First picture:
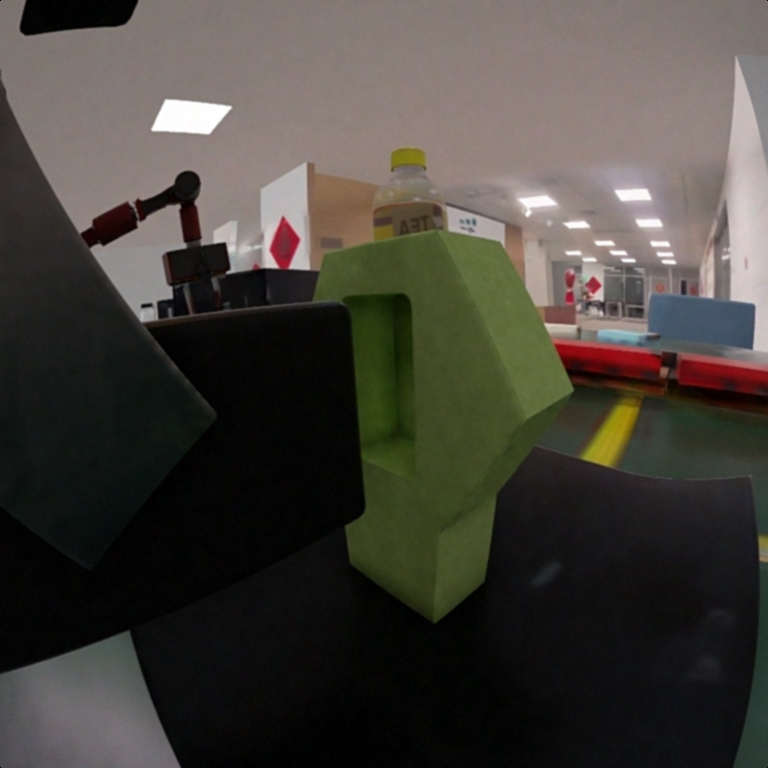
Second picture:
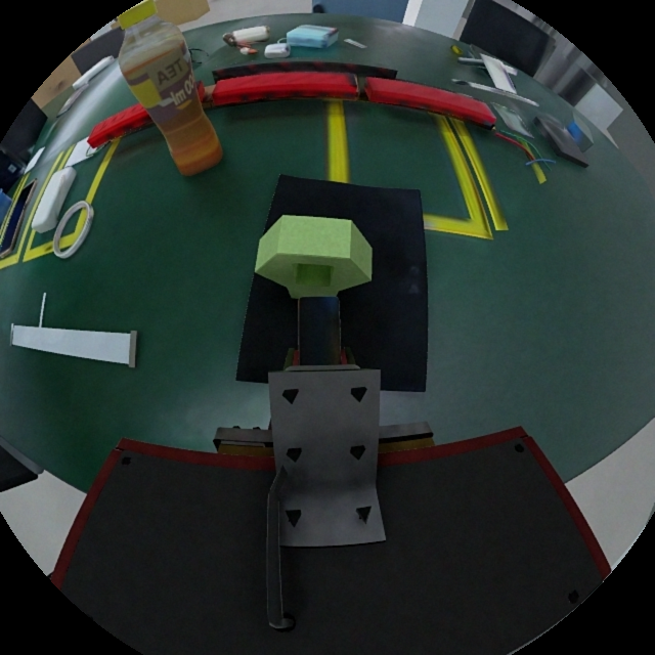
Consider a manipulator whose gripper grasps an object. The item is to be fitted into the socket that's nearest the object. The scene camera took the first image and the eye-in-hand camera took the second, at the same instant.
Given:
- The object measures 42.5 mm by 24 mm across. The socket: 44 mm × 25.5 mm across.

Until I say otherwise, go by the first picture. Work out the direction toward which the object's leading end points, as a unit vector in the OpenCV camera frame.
[0.68, -0.20, 0.70]
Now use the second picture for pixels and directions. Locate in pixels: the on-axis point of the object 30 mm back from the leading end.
(319, 349)
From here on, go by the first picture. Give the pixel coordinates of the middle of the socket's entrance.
(376, 385)
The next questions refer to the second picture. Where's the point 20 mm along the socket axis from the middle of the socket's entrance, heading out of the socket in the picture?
(310, 305)
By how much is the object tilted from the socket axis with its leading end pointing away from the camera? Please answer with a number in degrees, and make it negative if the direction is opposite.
0.0
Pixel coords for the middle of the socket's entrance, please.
(312, 276)
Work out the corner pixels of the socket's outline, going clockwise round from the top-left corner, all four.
(291, 262), (334, 266), (329, 286), (295, 284)
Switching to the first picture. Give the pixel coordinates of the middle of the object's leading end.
(324, 407)
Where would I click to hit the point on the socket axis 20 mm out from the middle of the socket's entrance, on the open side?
(304, 403)
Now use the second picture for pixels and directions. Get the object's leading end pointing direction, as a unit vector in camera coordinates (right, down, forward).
[-0.02, -0.99, 0.12]
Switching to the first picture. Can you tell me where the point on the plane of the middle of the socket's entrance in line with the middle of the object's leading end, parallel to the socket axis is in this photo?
(389, 389)
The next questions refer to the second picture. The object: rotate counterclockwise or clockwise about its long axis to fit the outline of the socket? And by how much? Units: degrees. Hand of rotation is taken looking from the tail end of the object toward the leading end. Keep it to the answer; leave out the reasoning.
Clockwise, 0.8°
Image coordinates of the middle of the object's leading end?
(318, 303)
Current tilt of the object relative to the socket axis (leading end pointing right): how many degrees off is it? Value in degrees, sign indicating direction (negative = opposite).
-5.0
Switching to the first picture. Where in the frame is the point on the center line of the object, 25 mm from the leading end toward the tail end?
(210, 442)
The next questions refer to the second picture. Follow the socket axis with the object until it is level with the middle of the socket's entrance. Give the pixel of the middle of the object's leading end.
(320, 276)
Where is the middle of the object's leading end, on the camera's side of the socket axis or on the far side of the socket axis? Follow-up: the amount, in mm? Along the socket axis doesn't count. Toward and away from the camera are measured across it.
Far side, 0.2 mm
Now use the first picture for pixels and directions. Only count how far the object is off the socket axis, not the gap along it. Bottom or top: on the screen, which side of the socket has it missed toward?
bottom
